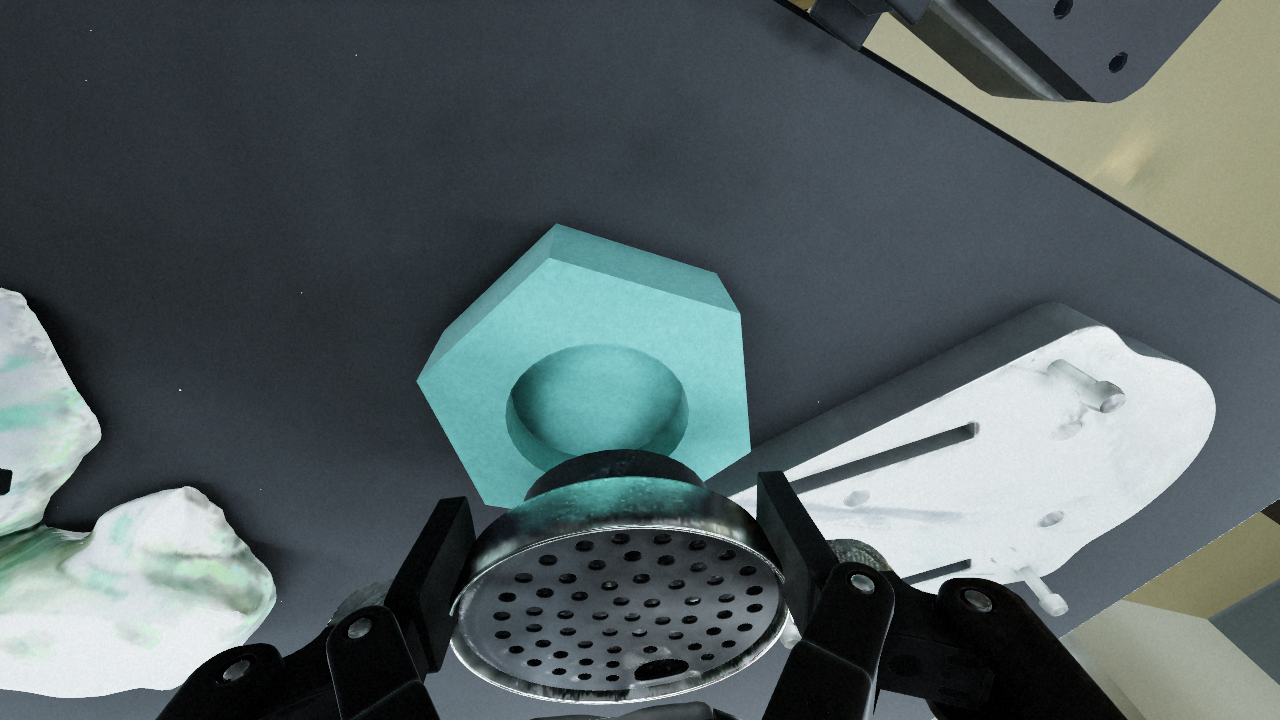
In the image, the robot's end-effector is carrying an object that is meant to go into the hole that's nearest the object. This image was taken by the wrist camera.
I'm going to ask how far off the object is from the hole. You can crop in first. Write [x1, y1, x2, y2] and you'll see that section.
[370, 280, 790, 700]
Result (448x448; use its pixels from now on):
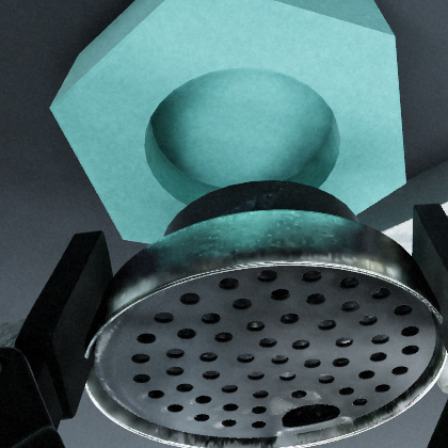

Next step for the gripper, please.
Shift the object 5.0 mm to the left and 14.4 mm nearer to the camera. Then slide it straight in.
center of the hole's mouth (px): (244, 150)
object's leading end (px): (263, 251)
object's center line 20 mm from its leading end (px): (267, 312)
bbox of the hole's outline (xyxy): [144, 68, 340, 217]
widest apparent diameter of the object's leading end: 203 px
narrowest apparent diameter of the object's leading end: 129 px
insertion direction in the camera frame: [-0.09, -0.54, 0.84]
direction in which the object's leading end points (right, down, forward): [-0.09, -0.56, 0.83]
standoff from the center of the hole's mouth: 31.7 mm
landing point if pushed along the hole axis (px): (259, 180)
